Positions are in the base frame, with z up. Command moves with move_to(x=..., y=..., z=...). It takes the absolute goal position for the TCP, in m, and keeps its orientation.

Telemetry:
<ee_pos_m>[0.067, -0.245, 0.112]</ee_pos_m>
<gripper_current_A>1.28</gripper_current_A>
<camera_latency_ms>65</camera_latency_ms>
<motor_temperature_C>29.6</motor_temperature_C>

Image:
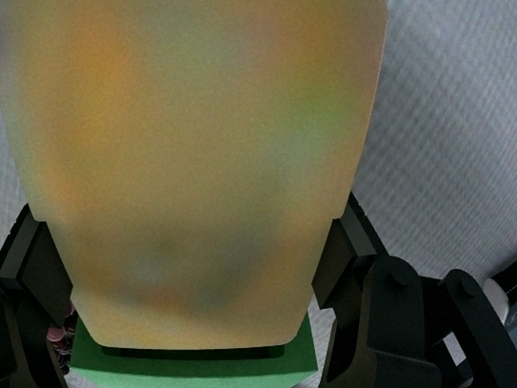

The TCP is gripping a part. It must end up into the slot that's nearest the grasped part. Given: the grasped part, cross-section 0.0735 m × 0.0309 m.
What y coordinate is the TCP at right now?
-0.245 m
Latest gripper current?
1.28 A
